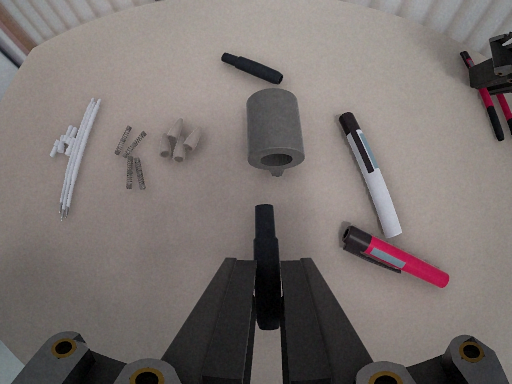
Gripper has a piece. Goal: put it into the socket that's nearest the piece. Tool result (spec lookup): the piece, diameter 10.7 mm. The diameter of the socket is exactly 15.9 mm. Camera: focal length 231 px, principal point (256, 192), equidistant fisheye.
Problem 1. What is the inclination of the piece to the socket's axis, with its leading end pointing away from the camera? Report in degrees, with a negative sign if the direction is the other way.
4.1
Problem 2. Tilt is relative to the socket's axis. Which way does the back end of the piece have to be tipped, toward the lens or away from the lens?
Away from the lens
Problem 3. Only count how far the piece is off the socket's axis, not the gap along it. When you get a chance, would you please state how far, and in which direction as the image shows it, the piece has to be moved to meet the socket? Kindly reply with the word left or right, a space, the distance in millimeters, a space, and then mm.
right 6.7 mm
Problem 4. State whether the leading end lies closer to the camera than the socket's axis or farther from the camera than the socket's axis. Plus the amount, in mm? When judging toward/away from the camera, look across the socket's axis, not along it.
closer, 9.4 mm
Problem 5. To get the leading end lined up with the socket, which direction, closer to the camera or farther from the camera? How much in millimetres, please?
farther, 9.4 mm
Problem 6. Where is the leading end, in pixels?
(264, 206)
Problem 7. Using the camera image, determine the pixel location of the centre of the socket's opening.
(276, 160)
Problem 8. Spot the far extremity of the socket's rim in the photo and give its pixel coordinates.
(276, 166)
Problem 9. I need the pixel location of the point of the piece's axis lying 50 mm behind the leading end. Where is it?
(269, 326)
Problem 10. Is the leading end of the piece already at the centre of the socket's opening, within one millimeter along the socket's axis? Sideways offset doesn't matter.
no
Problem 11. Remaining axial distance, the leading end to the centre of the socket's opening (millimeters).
24.5 mm
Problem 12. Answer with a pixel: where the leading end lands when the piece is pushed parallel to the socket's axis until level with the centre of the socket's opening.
(261, 153)
